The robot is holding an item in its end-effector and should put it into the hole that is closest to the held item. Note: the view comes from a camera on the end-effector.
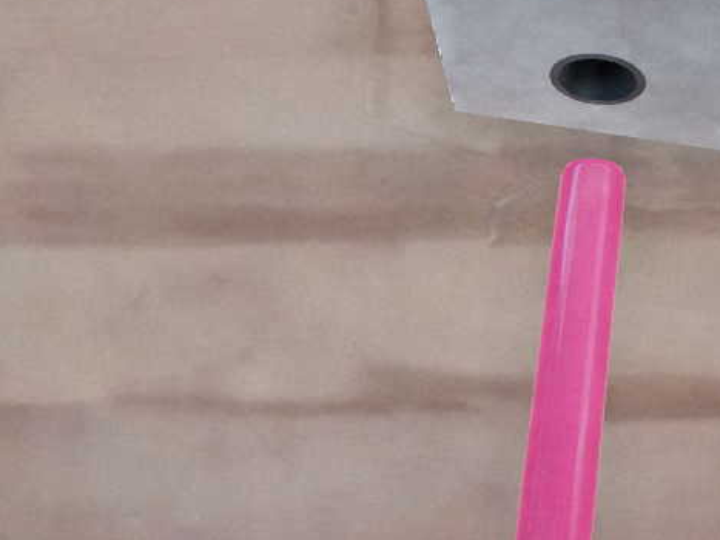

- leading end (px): (594, 168)
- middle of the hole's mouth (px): (597, 81)
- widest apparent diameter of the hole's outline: 80 px
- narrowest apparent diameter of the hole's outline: 42 px
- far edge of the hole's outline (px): (594, 100)
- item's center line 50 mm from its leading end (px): (555, 514)
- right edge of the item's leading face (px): (626, 171)
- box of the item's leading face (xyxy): [561, 156, 627, 180]
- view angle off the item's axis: 69.3 degrees
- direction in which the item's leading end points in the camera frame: [0.12, -0.99, 0.10]
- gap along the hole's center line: 14 mm
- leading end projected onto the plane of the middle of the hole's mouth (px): (609, 79)
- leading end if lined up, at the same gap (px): (581, 169)
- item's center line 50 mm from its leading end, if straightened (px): (534, 511)
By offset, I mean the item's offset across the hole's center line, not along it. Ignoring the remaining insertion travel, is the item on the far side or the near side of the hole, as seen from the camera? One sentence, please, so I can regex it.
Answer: It is on the near side.
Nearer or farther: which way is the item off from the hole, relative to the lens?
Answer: Nearer
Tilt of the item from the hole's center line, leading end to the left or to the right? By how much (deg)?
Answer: left, 3.4 degrees
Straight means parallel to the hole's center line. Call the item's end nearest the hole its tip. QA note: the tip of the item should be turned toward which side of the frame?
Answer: Right
